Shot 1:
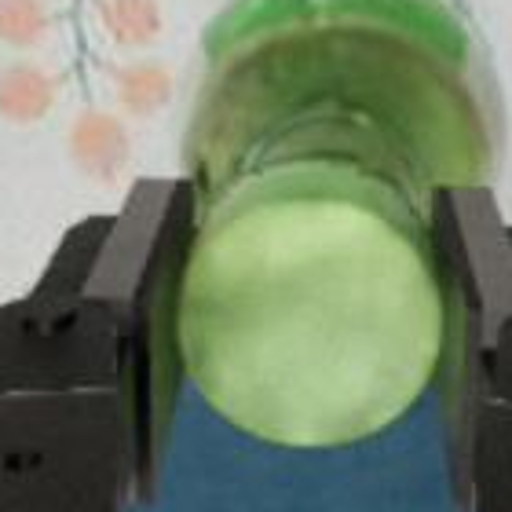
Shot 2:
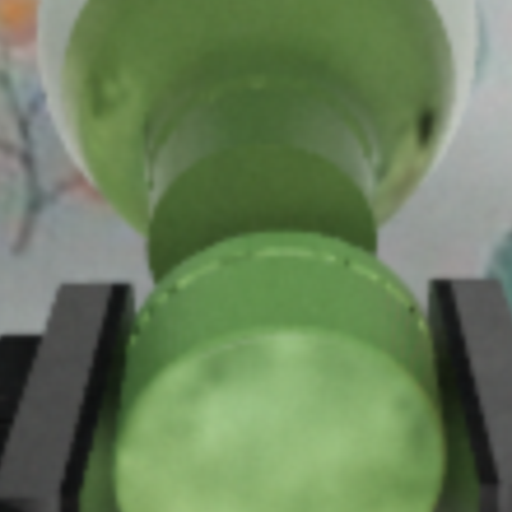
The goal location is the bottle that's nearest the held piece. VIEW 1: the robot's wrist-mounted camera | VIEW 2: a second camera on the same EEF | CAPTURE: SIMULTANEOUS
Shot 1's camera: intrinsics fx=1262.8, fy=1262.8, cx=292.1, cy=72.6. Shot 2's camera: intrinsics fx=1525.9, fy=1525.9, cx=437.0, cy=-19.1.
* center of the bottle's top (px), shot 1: [328, 238]
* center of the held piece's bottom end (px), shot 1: [312, 272]
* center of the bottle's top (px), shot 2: [262, 246]
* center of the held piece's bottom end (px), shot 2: [280, 365]
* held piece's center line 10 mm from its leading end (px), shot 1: [310, 303]
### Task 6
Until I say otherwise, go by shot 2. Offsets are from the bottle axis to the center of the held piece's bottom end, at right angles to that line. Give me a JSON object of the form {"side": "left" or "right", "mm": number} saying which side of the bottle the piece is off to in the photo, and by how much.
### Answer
{"side": "right", "mm": 1.6}
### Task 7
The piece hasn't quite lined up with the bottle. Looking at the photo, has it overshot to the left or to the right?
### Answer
It has overshot to the right.
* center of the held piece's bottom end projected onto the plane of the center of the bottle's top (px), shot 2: [277, 264]
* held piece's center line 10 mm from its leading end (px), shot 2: [280, 428]
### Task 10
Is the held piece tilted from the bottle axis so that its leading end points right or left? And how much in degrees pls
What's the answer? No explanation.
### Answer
right, 1 deg
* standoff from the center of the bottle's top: 19.4 mm
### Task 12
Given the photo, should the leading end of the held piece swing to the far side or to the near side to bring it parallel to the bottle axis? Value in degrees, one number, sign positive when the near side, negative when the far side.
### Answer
0
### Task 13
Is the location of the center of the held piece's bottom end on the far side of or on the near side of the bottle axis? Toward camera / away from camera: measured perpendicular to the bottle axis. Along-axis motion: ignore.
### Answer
far side
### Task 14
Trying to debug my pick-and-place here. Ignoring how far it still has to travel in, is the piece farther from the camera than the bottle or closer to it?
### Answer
Farther
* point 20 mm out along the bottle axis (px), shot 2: [264, 349]
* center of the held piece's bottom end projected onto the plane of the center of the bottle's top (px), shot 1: [317, 222]
